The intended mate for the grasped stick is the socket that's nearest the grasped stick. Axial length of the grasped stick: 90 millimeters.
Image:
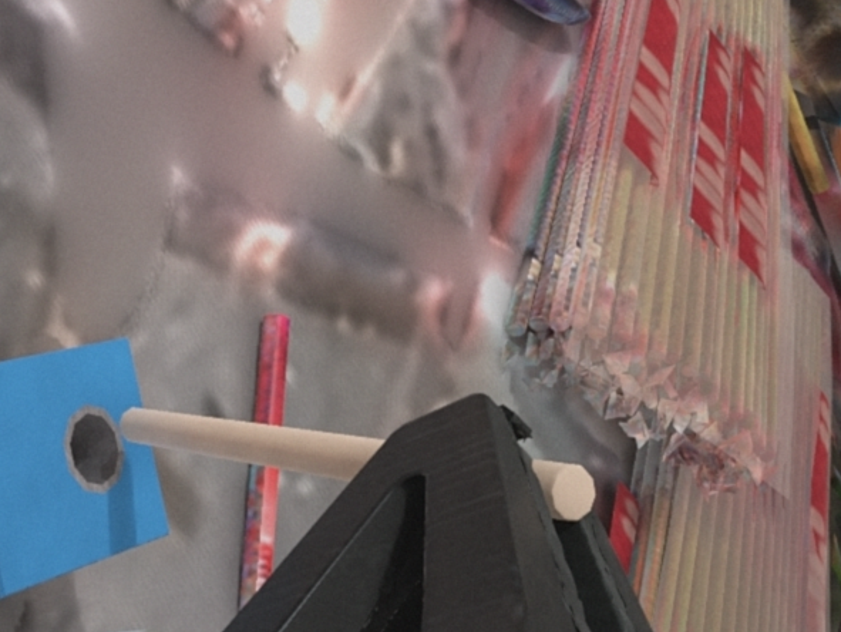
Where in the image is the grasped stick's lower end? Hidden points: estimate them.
(134,424)

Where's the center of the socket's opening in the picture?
(94,449)

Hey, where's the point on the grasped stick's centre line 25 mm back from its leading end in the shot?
(217,437)

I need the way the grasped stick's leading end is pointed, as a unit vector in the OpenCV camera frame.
[-0.42, 0.05, 0.91]

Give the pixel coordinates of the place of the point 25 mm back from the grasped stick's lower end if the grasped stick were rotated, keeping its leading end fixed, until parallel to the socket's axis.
(283,397)

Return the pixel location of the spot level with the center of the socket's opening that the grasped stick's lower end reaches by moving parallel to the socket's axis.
(104,430)

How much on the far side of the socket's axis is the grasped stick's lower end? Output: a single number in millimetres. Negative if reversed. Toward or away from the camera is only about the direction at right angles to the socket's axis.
+2.8

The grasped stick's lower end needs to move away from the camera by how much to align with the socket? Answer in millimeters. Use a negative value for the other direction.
-2.8

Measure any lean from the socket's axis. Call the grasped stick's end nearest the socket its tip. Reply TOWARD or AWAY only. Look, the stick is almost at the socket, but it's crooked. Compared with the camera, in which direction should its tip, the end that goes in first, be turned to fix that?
TOWARD

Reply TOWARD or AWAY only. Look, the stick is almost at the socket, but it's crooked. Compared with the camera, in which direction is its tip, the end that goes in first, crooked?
AWAY

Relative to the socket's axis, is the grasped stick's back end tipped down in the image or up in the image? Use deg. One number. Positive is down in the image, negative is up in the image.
+8

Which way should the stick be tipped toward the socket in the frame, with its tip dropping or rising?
dropping
